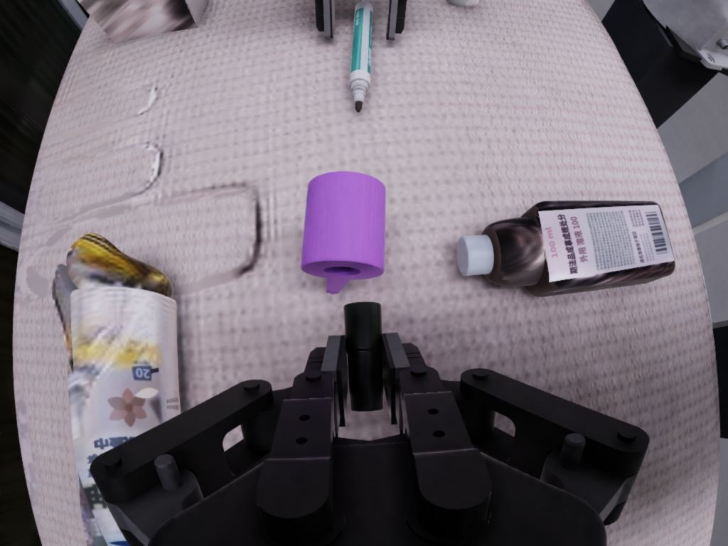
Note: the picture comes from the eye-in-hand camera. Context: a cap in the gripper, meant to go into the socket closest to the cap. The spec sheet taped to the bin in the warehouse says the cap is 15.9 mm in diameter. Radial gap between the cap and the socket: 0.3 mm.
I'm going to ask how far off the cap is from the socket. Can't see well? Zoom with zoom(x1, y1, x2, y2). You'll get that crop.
zoom(250, 180, 490, 420)
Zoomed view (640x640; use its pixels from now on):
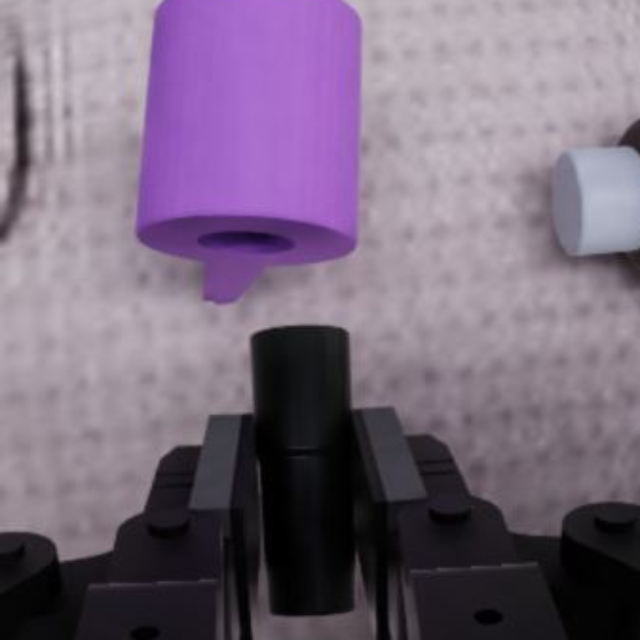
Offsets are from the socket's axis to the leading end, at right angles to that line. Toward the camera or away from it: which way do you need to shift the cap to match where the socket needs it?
Away
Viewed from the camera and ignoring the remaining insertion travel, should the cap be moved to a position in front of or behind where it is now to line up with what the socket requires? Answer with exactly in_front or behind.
behind
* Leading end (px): (299, 334)
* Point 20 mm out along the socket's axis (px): (240, 361)
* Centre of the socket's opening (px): (246, 243)
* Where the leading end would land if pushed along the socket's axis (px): (302, 235)
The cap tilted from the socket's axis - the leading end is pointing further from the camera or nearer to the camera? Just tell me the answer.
Further
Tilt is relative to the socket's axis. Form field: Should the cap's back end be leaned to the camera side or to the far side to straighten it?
The back end should be leaned 3° to the far side.
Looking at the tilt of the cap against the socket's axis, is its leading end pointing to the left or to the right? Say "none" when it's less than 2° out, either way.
Left
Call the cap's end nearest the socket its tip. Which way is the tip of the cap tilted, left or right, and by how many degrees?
Left, 5 degrees
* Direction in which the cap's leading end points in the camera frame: [-0.05, -0.96, 0.28]
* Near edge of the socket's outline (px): (245, 231)
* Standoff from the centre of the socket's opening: 16.2 mm
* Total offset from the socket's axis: 11.8 mm
